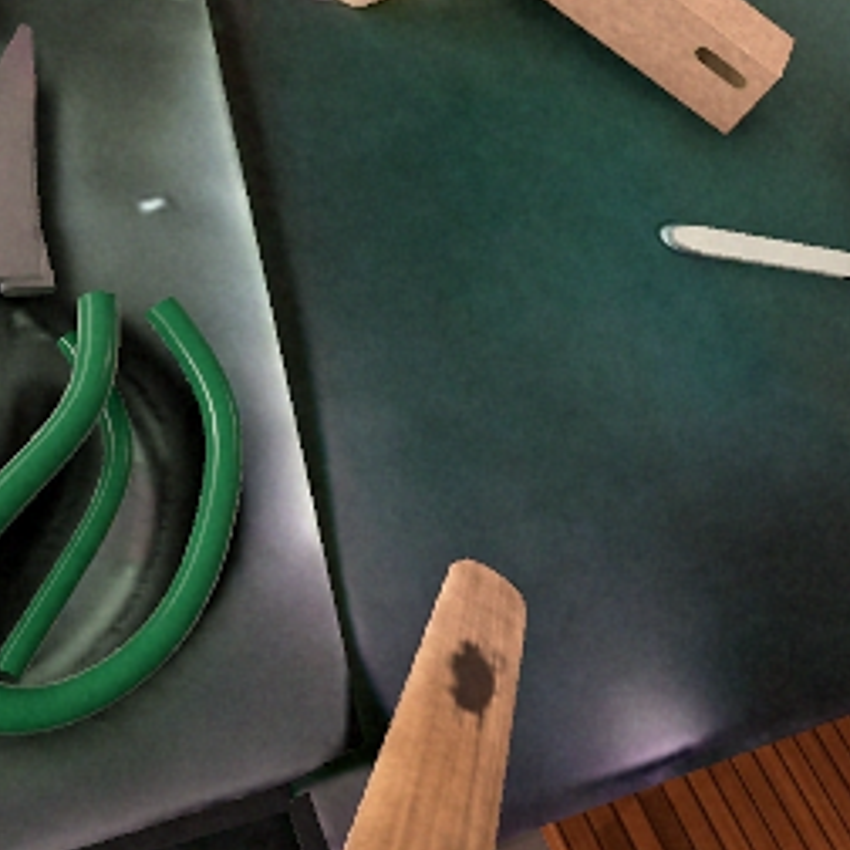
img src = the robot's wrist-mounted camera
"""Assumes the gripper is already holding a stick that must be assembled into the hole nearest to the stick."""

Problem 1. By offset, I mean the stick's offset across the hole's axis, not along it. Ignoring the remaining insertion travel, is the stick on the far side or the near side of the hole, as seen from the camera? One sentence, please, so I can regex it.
It is on the far side.
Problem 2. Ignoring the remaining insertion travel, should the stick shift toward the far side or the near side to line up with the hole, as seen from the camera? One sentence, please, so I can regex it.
It should shift toward the near side.
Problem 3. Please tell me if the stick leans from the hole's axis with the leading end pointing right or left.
left
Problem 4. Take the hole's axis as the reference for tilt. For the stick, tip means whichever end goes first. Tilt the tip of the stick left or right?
Right
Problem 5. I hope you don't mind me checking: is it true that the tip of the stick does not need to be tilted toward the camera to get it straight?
No
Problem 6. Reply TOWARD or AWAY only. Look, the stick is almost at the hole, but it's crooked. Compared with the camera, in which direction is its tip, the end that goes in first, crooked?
AWAY
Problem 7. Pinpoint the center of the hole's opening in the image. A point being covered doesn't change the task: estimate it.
(720, 67)
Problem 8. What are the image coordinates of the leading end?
(492, 573)
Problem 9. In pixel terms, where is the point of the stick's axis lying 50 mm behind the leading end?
(455, 719)
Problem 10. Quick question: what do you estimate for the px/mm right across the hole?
2.4
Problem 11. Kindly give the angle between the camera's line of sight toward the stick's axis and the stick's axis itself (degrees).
35 degrees
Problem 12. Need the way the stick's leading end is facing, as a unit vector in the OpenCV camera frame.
[0.03, -0.28, 0.96]
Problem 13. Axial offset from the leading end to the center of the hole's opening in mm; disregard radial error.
Unclear from this far: roughly 211 to 255 mm. A closer look would help.
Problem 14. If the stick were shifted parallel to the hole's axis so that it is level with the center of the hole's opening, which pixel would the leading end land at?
(717, 92)
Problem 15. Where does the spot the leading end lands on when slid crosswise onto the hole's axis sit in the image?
(490, 547)
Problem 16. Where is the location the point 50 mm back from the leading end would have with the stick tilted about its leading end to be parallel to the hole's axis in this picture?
(399, 773)
